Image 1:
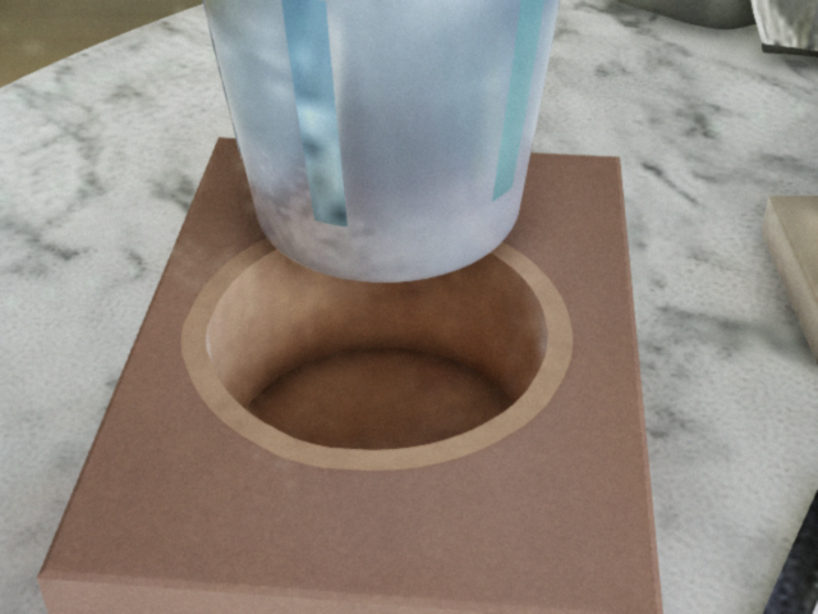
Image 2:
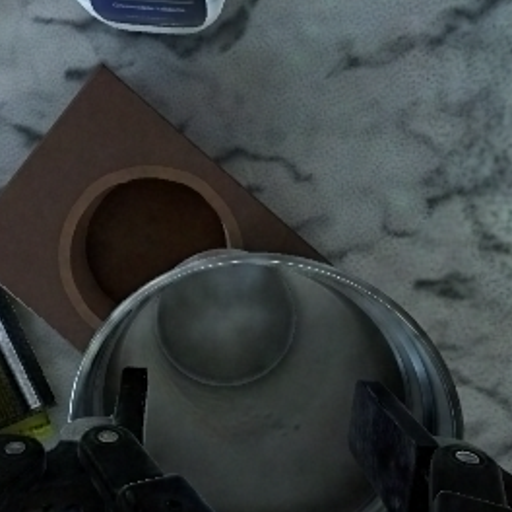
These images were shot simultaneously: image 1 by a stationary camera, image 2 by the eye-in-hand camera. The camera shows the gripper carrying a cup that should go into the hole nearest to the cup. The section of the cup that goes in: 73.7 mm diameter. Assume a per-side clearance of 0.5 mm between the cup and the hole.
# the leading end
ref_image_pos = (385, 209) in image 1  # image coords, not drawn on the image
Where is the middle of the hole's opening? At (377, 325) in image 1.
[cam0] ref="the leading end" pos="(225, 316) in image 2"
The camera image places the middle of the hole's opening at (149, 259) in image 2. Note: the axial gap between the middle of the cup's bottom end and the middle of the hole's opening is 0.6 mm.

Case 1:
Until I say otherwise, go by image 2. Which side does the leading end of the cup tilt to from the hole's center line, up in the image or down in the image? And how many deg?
0.4° up
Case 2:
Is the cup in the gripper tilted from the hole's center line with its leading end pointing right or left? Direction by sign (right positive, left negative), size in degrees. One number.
-0.6
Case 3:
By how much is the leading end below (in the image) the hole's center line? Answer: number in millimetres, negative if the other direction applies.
26
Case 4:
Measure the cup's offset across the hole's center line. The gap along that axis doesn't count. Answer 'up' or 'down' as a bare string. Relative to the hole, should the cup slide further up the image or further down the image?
up
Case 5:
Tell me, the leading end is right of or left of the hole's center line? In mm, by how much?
35 mm right
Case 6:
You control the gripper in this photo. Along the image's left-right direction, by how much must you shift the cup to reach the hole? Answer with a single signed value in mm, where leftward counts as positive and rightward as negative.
+35 mm
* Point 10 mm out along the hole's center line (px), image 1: (376, 290)
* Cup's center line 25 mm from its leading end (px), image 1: (384, 121)
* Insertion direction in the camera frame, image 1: [0.00, 0.77, 0.64]
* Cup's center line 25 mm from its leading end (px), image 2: (229, 332)
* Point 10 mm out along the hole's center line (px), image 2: (148, 262)
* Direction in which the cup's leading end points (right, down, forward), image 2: [0.08, -0.18, 0.98]
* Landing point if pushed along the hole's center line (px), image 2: (225, 316)
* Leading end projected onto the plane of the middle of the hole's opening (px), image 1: (385, 212)
